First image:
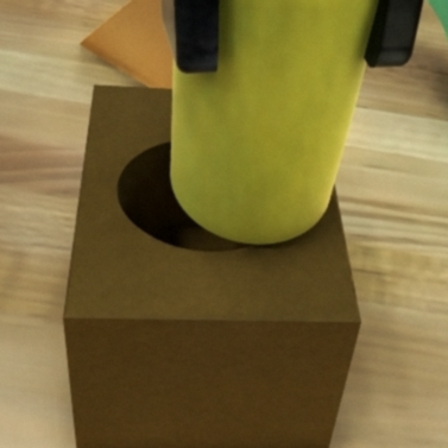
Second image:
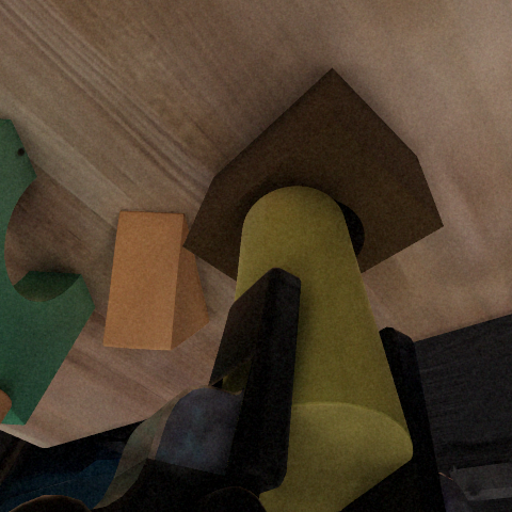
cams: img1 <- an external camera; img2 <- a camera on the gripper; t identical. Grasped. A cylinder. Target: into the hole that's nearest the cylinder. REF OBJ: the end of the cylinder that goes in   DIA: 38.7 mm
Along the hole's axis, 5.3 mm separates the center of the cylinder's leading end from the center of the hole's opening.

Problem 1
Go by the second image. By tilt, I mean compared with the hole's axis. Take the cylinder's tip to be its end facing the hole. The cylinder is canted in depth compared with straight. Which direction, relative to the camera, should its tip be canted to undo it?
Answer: Toward the camera
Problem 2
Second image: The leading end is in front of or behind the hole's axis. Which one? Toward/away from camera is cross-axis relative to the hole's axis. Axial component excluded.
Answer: in front
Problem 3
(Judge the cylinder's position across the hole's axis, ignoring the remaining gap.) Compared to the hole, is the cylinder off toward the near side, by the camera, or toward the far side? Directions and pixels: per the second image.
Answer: Toward the near side, 8.0 mm.
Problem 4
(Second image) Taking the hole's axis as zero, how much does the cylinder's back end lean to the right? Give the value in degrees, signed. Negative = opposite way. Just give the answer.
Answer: 7
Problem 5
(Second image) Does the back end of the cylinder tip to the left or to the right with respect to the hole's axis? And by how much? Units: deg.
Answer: right, 7 degrees
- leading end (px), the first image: (252, 178)
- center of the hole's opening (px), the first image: (205, 191)
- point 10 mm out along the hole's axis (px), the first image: (207, 157)
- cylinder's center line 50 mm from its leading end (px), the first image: (281, 3)
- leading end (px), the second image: (294, 231)
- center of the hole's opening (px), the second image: (312, 238)
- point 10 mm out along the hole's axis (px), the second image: (311, 257)
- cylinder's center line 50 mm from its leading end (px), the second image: (303, 348)
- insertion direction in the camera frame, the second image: [0.06, -0.56, 0.83]
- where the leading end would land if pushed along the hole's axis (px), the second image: (295, 221)
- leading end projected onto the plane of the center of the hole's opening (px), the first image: (250, 196)
